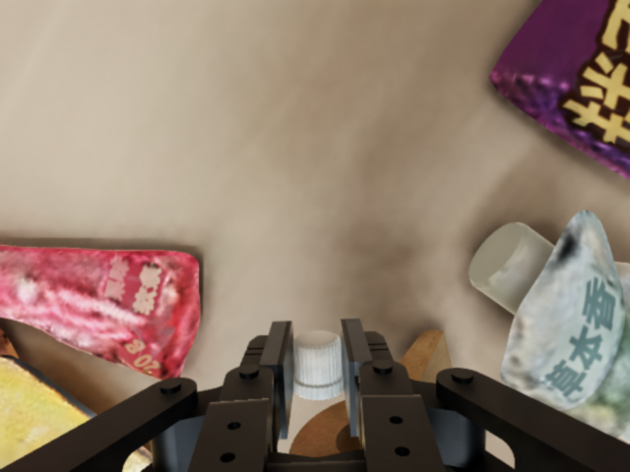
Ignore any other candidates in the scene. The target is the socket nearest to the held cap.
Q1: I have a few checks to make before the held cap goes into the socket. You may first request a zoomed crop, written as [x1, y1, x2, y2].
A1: [260, 262, 470, 472]
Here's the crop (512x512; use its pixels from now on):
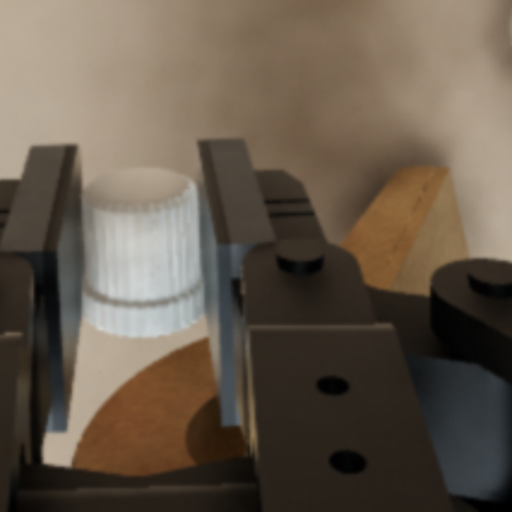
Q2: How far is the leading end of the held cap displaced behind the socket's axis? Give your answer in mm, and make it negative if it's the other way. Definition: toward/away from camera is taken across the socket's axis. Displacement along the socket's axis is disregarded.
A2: 6.6
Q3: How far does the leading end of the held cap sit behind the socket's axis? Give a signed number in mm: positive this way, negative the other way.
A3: 6.6
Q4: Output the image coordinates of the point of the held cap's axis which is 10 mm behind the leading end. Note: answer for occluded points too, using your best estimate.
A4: [142, 240]
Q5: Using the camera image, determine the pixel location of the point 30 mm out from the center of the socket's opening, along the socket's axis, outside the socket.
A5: [211, 222]
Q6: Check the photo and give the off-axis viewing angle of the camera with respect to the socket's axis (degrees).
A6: 57
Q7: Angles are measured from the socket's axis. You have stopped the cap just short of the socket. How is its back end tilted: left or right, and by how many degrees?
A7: Right, 12°
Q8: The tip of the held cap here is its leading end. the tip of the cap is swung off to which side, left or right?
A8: left
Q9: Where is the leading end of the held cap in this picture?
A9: [144, 307]
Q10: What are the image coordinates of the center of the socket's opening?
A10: [263, 423]
